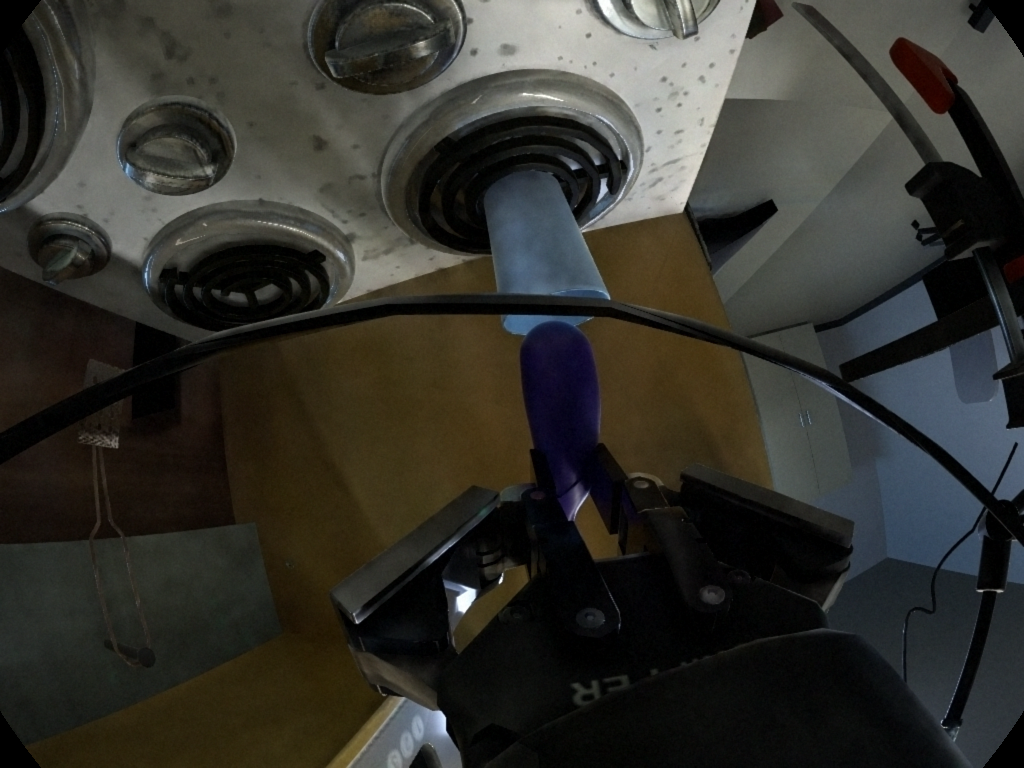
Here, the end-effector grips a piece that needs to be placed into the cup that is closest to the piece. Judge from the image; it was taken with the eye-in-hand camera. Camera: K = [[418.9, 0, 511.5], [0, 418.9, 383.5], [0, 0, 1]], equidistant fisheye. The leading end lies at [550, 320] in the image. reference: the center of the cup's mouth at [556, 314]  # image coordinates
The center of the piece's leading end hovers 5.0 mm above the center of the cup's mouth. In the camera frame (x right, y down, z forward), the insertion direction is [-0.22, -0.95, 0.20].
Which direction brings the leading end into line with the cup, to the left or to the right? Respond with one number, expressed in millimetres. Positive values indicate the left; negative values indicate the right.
-3
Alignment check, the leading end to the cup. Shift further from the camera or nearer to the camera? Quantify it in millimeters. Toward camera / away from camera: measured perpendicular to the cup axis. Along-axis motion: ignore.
further, 8 mm
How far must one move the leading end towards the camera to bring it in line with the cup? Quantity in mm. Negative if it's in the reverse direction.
-8
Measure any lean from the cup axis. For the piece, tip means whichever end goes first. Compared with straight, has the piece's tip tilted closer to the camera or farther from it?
Closer to the camera.
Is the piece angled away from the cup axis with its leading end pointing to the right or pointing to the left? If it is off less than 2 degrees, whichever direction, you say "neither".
right
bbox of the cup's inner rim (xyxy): [505, 290, 608, 334]
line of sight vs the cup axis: 70 degrees
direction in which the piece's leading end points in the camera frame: [-0.12, -0.99, 0.03]
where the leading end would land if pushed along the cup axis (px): [547, 309]
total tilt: 12 degrees
